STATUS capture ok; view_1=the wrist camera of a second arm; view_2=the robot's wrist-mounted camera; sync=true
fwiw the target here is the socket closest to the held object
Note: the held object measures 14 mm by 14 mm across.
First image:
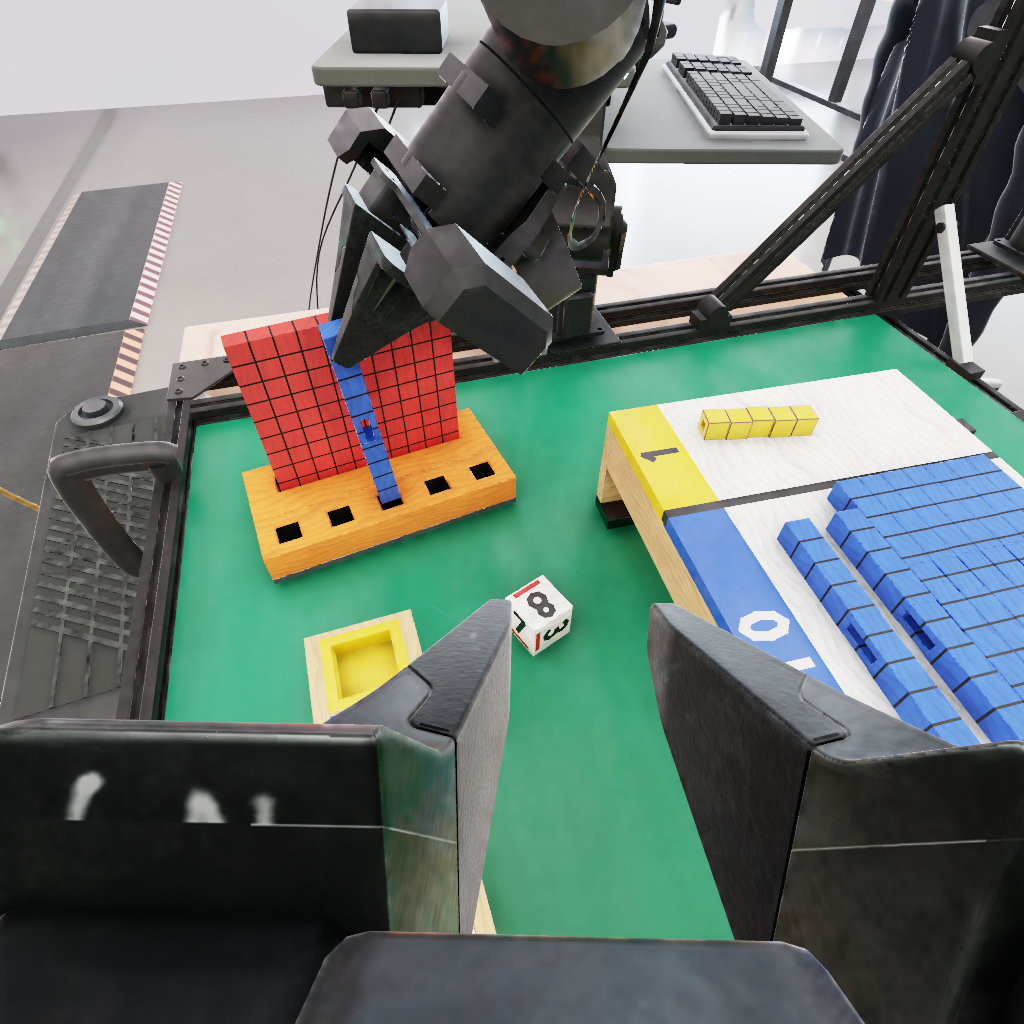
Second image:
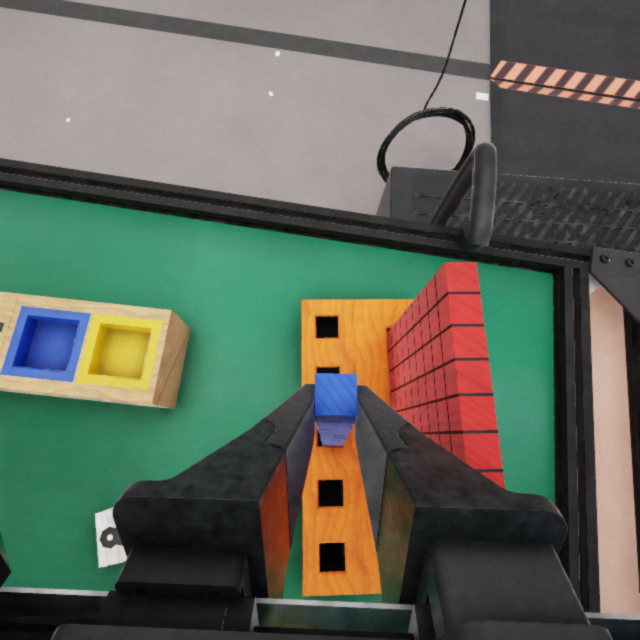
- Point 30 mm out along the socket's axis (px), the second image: (332, 433)
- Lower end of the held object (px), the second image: (333, 434)
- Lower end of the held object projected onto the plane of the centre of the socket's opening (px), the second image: (332, 434)
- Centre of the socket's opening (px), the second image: (329, 433)
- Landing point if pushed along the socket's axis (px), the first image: (389, 497)

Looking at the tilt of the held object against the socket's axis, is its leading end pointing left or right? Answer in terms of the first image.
Right

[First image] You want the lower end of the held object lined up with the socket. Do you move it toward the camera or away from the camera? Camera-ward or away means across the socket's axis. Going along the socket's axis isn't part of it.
Toward

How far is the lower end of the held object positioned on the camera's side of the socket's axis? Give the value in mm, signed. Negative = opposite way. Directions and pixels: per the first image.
-2

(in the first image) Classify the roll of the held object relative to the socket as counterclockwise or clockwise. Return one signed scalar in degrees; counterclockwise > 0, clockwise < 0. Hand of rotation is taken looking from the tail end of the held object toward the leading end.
-2

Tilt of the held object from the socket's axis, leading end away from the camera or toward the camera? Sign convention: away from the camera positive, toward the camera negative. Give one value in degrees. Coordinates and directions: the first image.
4

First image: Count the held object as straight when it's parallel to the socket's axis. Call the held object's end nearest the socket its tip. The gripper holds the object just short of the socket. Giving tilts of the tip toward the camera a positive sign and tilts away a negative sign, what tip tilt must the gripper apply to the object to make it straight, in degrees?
+4°
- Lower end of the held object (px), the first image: (388, 494)
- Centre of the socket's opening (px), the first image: (390, 499)
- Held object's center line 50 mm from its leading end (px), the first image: (372, 445)
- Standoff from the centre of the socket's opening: 3 mm
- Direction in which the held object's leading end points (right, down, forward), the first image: [0.05, 0.60, 0.80]
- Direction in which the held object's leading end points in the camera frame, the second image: [0.02, 0.35, 0.94]
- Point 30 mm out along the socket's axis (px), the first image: (383, 468)
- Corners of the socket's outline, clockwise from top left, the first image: (375, 495), (397, 488), (404, 503), (382, 510)
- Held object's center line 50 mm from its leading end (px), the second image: (333, 425)

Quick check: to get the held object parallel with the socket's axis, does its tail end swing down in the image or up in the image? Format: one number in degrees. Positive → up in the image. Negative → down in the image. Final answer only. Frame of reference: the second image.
-5

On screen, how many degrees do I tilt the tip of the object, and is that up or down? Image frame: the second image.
5°, up
